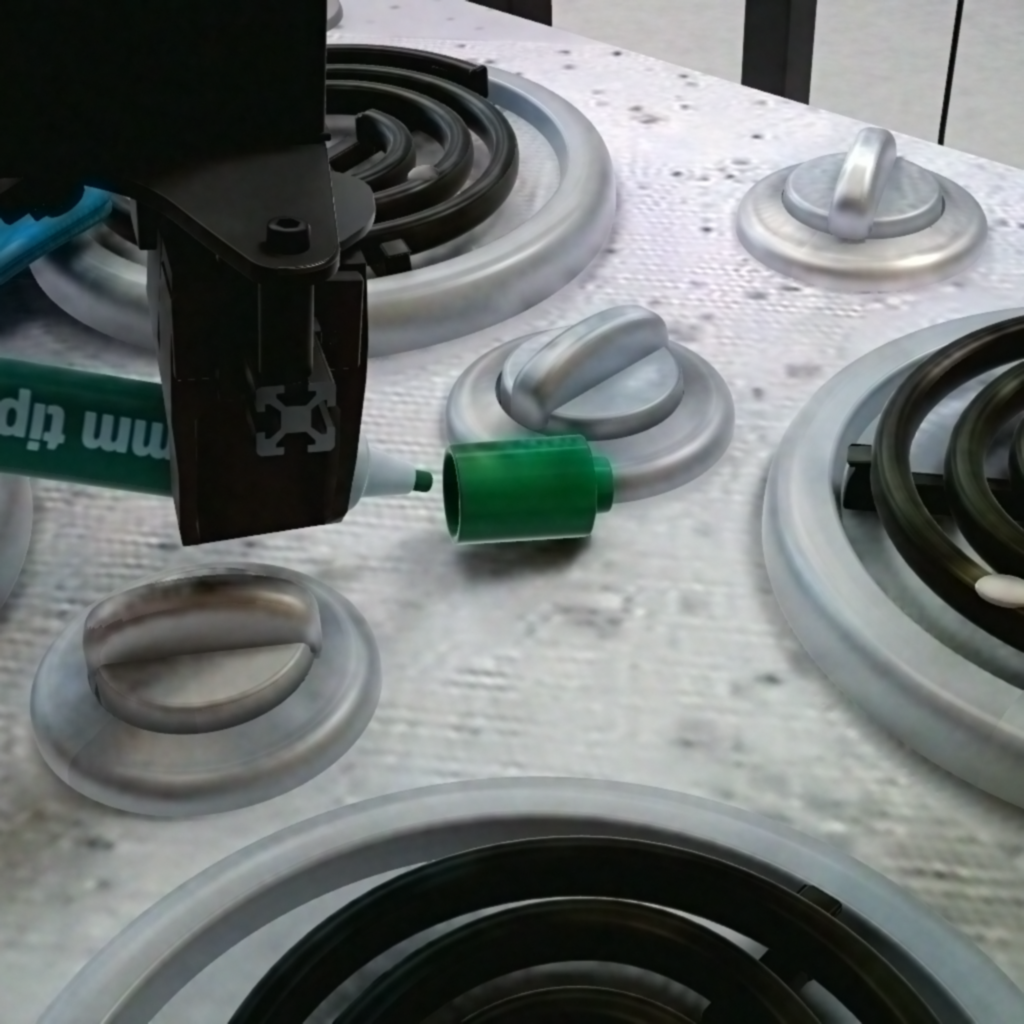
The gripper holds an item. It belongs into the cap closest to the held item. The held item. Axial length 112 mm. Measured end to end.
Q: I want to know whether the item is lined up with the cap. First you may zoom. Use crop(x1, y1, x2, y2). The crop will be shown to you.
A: crop(370, 370, 540, 540)
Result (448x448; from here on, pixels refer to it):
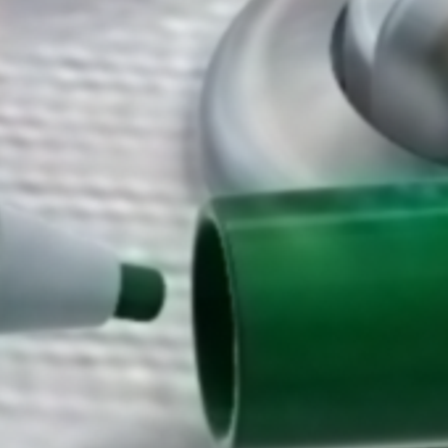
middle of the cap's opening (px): (213, 328)
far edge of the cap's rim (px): (194, 329)

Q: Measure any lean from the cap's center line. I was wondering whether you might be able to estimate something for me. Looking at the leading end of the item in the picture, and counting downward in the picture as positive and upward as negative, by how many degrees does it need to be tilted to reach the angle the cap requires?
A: -12°

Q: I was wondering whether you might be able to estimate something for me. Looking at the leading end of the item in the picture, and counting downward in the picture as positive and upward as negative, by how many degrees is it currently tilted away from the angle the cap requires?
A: +12°
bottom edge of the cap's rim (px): (221, 438)

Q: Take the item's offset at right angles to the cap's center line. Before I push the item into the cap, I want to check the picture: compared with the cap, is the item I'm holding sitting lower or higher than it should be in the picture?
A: higher

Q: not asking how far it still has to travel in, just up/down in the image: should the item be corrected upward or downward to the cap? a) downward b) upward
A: a
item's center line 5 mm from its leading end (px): (86, 285)
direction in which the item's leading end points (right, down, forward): [0.90, 0.14, 0.42]
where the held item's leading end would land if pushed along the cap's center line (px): (208, 293)
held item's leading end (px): (158, 296)
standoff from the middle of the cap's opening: 3.2 mm

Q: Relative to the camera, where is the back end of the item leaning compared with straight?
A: Toward the camera

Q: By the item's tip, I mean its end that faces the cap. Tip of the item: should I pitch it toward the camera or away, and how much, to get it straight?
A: Toward, 13°
